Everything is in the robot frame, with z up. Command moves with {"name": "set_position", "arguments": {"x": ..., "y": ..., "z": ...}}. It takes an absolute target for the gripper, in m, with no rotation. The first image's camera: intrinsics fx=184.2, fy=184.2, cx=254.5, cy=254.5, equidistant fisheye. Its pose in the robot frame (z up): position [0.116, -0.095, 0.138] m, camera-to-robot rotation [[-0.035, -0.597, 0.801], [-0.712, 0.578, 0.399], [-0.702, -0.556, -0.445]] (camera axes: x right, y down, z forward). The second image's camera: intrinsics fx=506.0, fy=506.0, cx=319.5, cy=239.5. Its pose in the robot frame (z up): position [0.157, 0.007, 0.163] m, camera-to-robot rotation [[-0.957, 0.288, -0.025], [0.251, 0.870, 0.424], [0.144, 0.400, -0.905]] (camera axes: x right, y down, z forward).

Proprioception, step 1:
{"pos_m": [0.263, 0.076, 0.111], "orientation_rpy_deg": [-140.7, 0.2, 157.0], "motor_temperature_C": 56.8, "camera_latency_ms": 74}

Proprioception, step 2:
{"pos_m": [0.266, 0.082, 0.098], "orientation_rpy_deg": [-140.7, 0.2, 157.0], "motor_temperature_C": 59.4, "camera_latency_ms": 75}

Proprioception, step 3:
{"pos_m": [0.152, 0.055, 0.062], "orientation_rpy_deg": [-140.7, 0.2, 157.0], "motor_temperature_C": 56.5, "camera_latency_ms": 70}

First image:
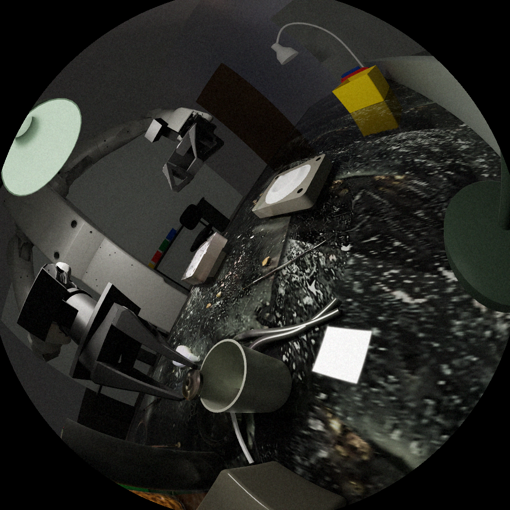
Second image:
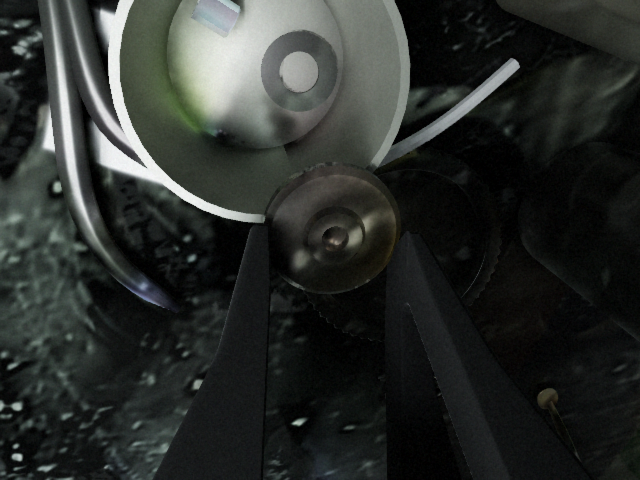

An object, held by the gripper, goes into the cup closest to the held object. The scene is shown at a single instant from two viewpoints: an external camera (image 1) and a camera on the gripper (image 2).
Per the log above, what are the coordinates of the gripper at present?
[0.152, 0.055, 0.062]

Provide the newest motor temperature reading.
56.5 C

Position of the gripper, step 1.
[0.263, 0.076, 0.111]
